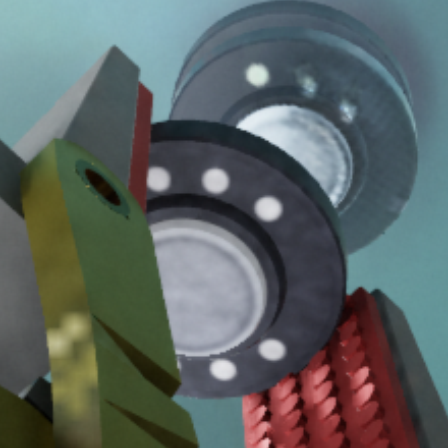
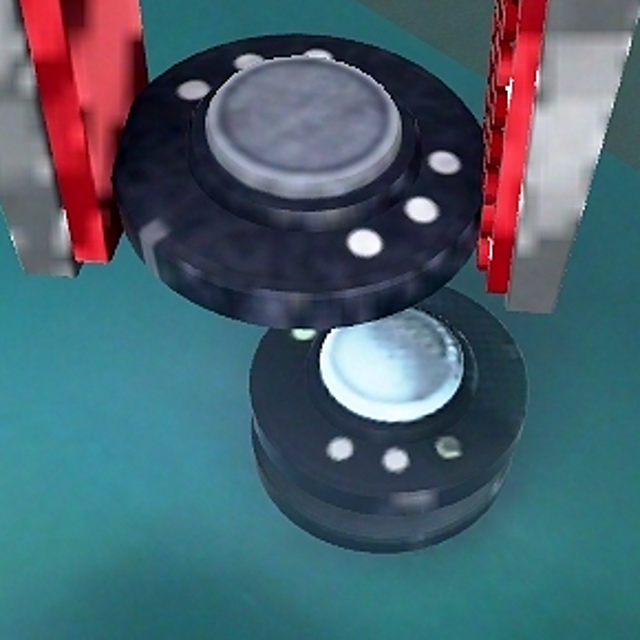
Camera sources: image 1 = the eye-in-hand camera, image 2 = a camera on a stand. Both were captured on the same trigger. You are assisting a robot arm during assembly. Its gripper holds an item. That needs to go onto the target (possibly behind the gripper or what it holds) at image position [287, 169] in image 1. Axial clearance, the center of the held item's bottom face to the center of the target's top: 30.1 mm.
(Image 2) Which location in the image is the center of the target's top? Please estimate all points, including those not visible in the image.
(392, 354)
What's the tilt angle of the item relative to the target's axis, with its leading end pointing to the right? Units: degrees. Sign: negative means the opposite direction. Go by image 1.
0.5
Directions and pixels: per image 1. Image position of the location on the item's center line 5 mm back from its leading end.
(193, 272)
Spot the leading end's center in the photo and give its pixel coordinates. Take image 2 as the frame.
(307, 191)
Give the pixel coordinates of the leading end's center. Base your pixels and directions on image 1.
(198, 250)
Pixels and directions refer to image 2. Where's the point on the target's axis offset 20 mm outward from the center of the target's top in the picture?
(397, 241)
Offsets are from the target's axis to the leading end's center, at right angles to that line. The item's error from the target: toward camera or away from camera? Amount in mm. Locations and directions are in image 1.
Toward camera, 2.0 mm.
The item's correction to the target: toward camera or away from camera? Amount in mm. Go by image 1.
Away from camera, 2.0 mm.
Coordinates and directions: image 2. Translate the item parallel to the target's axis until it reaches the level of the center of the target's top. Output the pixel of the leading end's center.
(316, 373)
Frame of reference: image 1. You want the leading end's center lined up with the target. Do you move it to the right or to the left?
right
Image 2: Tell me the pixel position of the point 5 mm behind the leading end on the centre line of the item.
(306, 153)
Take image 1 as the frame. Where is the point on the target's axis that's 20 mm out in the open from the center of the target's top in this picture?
(279, 239)
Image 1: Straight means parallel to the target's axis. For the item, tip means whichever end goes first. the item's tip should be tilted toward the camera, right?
no
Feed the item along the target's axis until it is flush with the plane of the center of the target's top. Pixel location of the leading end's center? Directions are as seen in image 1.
(221, 143)
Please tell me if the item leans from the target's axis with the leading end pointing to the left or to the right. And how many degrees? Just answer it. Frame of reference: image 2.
0.4° left
